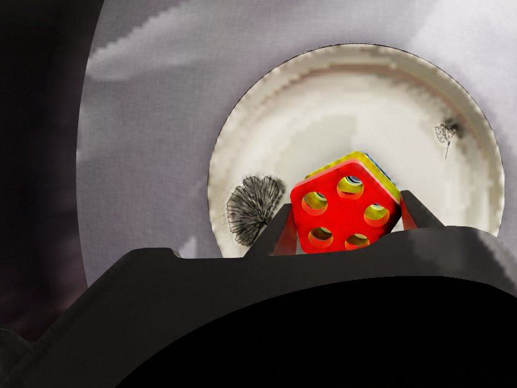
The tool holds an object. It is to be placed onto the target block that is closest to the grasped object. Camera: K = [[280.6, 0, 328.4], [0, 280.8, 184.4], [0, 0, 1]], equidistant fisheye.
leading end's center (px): (344, 212)
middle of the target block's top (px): (350, 202)
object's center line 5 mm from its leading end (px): (343, 216)
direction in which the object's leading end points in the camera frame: [0.06, -0.34, 0.94]
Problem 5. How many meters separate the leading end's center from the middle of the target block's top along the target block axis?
Hard to tell from nearly end-on: probably 0.005 to 0.022 m. A side view would help.
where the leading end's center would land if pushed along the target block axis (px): (344, 207)
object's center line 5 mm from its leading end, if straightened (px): (343, 214)
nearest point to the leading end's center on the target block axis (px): (349, 207)
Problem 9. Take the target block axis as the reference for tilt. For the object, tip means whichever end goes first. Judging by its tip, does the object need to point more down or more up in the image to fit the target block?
down
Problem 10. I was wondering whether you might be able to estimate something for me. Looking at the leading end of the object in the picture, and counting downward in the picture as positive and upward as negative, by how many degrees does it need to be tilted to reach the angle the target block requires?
+13°
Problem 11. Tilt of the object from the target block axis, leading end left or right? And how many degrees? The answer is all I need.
left, 2°
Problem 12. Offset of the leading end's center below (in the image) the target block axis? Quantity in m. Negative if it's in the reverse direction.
0.002
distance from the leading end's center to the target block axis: 0.004 m
